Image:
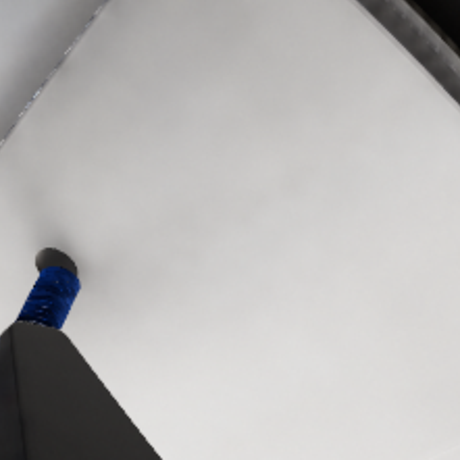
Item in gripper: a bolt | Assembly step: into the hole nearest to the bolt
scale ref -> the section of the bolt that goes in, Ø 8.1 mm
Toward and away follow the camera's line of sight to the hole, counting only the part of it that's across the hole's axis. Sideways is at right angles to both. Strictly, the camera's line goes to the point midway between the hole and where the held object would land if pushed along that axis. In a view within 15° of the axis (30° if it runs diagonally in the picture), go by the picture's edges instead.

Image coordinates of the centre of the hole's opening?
(55, 267)
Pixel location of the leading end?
(60, 280)
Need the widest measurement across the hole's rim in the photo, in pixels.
47 px
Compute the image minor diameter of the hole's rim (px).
31 px
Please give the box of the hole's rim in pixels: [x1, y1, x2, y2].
[34, 248, 77, 285]
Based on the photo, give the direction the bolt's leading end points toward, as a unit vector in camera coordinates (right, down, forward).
[0.31, -0.60, 0.74]
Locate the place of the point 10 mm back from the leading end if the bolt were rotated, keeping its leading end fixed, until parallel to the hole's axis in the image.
(37, 314)
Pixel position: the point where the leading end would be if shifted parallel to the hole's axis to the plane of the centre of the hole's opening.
(65, 273)
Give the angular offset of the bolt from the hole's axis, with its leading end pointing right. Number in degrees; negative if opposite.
-6
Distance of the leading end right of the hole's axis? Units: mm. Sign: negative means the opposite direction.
+2
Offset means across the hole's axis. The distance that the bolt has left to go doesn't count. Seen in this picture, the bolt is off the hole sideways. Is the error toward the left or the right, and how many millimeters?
Toward the right, 2 mm
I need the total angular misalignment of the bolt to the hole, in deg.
6°
